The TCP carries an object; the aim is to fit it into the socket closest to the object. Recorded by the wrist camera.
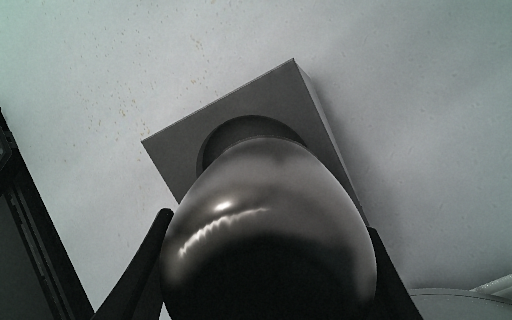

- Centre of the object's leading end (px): [266, 197]
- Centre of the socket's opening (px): [253, 175]
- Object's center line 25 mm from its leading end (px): [266, 221]
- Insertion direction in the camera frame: [0.14, -0.27, 0.95]
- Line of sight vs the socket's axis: 21°
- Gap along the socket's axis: 19.4 mm
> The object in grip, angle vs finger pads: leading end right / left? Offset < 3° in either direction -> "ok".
ok
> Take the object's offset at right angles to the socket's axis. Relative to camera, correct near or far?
Near
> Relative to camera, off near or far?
Far
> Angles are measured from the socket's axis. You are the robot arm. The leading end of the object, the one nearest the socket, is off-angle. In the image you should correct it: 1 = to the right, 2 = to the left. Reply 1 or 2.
1
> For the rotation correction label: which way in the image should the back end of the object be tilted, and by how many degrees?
Left, 6°
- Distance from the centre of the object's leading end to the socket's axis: 11.4 mm
